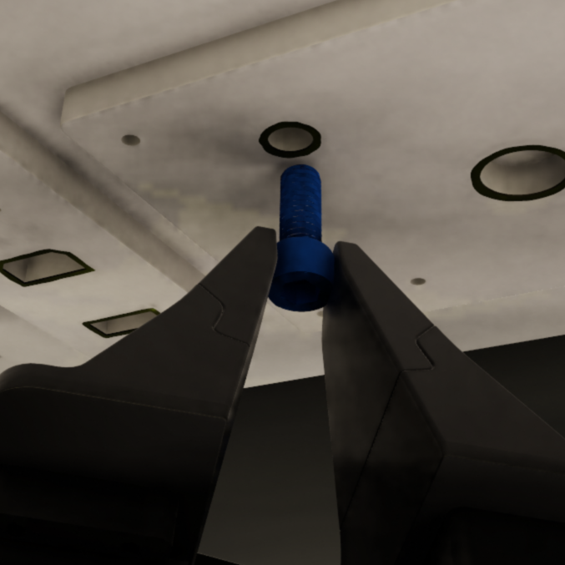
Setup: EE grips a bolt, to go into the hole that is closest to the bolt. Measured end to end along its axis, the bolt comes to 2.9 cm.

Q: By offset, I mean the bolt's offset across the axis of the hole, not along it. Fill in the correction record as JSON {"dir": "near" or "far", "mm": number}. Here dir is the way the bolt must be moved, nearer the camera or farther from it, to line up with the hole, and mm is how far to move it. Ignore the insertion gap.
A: {"dir": "near", "mm": 8}
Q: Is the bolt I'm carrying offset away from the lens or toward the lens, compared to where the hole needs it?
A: It's offset away from the lens.
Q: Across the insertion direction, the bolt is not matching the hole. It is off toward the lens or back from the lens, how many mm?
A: Back from the lens, 8 mm.
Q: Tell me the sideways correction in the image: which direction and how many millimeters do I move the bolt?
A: Left, 2 mm
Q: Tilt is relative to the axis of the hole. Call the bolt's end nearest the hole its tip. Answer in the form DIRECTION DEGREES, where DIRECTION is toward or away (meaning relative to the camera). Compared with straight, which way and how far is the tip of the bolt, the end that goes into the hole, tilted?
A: away 11
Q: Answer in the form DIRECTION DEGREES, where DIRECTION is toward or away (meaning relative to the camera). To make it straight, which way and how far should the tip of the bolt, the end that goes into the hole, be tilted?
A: toward 11
